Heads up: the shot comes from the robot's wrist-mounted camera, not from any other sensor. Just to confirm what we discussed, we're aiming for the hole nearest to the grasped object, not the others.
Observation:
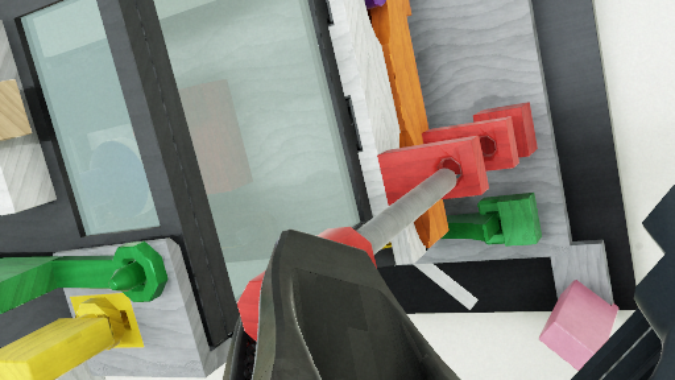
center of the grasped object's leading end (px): (451, 175)
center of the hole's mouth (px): (447, 171)
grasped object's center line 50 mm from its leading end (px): (396, 217)
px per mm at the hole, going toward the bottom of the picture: 2.7
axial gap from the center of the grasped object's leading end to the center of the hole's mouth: 2.9 mm
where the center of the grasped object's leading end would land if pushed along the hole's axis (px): (453, 173)
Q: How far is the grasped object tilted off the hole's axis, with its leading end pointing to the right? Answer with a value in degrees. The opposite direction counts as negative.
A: -1
